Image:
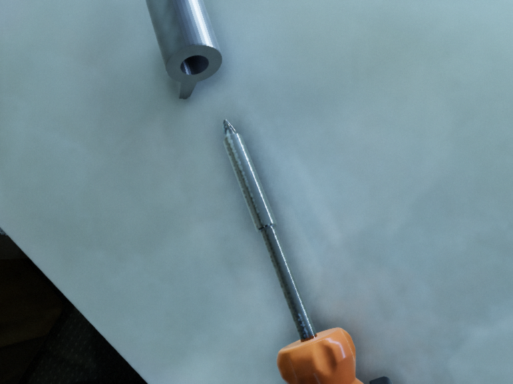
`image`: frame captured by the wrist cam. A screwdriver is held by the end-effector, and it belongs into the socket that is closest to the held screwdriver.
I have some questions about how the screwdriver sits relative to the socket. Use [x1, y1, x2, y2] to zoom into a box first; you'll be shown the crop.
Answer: [130, 10, 310, 190]
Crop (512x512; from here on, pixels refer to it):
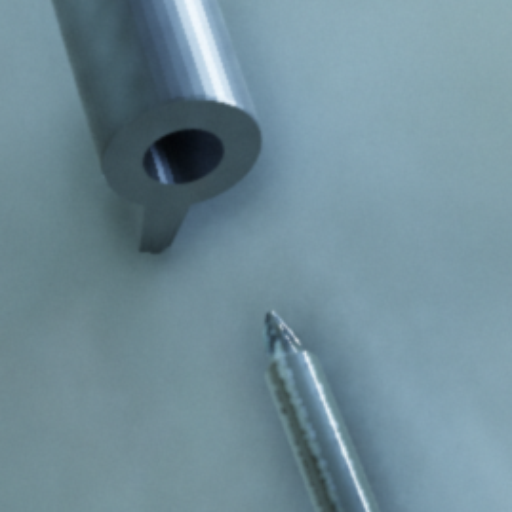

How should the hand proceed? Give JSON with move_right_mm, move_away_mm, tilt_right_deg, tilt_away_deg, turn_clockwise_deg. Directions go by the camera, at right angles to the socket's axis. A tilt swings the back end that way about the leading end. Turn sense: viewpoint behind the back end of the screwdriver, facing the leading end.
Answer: {"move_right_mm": -5.8, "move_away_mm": -6.9, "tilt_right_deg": -3, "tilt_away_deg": 7, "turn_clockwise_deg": 0}

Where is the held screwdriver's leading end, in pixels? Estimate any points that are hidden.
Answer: [269, 312]

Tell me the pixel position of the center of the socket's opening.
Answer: [183, 157]

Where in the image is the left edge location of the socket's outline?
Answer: [143, 169]

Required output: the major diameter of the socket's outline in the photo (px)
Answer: 82 px

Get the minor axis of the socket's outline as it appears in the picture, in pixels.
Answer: 52 px

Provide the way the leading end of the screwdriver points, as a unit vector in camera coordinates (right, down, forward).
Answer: [-0.34, -0.87, 0.34]

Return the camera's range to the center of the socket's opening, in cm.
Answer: 17.7 cm

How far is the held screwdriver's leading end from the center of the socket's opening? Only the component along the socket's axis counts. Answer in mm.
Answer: 29 mm

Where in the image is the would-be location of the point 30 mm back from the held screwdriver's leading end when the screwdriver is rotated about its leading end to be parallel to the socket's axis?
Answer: [322, 473]

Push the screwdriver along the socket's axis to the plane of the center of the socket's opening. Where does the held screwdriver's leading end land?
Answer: [223, 171]
